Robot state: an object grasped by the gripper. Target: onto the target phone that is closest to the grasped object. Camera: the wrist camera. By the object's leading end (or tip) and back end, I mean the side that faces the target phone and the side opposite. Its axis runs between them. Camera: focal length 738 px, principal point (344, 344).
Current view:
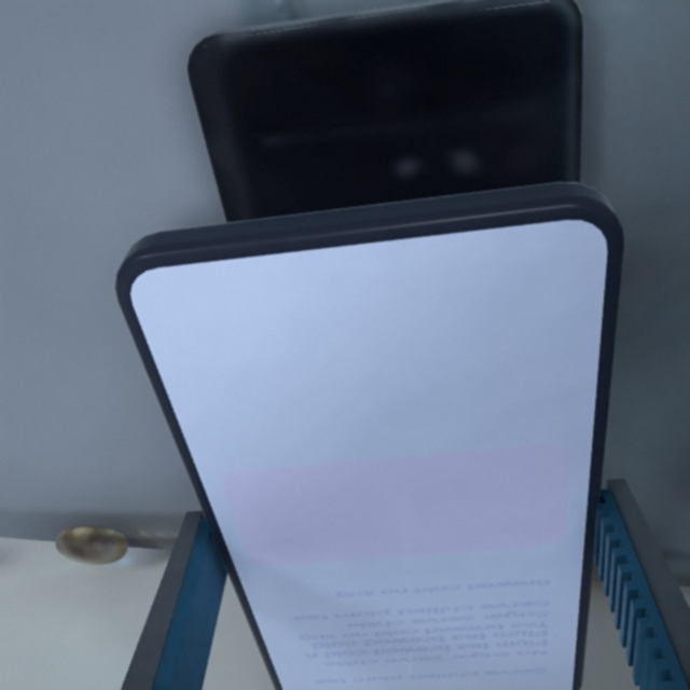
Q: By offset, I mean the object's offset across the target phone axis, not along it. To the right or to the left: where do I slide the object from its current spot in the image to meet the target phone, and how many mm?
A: To the right, 6.6 mm
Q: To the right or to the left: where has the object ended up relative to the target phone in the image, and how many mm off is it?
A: To the left, 6.6 mm
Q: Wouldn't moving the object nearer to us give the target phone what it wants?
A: Yes
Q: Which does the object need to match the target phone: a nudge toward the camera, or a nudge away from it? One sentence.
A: It needs a nudge toward the camera.
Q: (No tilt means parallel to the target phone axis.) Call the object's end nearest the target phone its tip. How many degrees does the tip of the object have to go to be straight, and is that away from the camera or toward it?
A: 5°, away from the camera
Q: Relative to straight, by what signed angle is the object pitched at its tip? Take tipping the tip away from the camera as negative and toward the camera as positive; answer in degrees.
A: +5°
